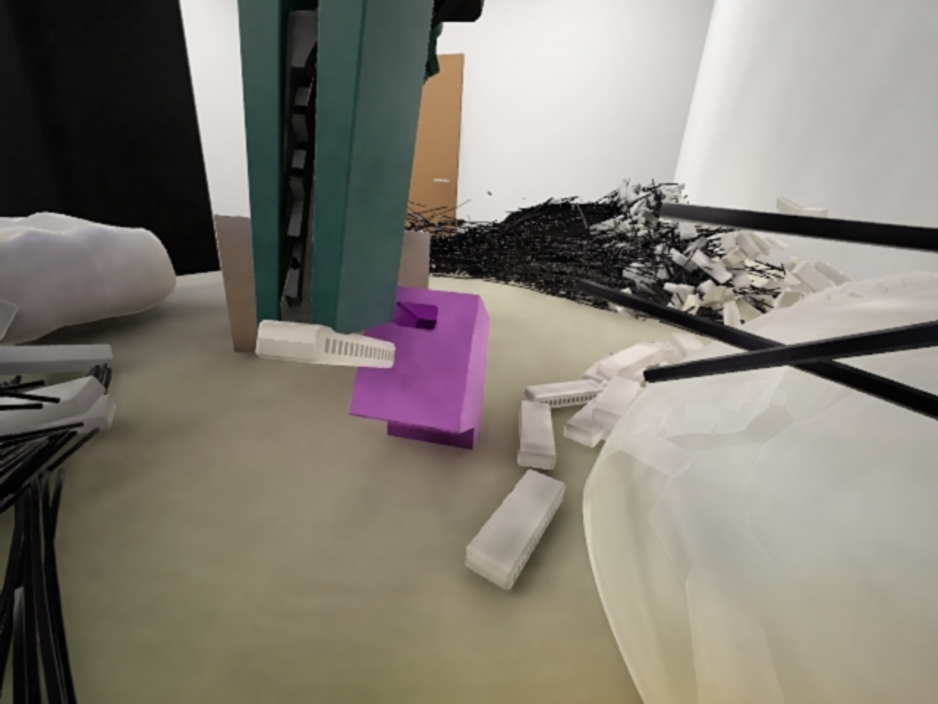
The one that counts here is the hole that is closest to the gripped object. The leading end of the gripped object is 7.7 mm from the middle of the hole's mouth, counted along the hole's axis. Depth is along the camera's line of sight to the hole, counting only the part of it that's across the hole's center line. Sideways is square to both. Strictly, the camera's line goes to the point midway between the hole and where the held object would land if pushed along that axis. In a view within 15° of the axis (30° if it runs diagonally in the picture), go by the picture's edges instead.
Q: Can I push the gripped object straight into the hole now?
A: Not yet. Swing the gripped object's rear end 4° toward the top of the picture, pivoting on its leading end. Move the gripped object 13 mm toward the top of the picture and 1 mm to the near side. Then slide it straight in.
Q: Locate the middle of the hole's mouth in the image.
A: (415, 315)
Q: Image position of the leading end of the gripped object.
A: (373, 353)
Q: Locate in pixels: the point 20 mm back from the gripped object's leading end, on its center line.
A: (329, 347)
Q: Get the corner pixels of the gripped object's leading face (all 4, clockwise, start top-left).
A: (353, 339), (397, 343), (394, 368), (350, 363)
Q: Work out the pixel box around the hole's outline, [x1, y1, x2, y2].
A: [391, 300, 439, 330]
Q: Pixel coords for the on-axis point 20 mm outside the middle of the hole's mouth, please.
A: (386, 292)
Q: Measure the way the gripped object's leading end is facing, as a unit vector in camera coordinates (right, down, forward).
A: [0.15, 0.06, 0.99]
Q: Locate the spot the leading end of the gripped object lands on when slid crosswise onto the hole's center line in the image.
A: (405, 307)
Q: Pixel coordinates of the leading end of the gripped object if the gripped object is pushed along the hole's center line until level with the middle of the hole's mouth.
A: (385, 358)
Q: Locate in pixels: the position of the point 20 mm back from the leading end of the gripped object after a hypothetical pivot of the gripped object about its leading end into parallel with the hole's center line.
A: (329, 338)
